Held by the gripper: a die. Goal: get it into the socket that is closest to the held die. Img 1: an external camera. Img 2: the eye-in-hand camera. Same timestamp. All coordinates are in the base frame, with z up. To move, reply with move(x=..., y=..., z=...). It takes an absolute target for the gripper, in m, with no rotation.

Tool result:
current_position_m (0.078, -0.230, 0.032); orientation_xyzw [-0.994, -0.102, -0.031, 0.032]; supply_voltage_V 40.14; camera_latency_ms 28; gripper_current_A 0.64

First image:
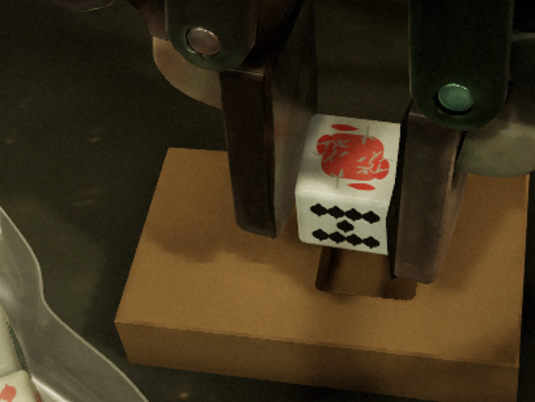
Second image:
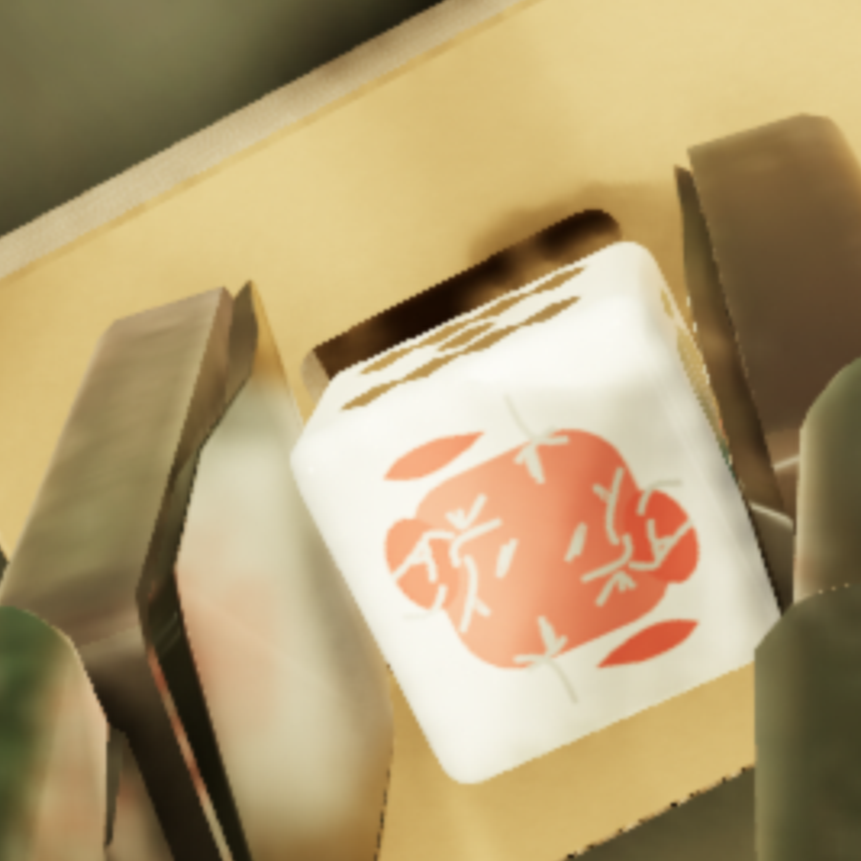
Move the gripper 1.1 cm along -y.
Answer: move(x=0.078, y=-0.241, z=0.032)
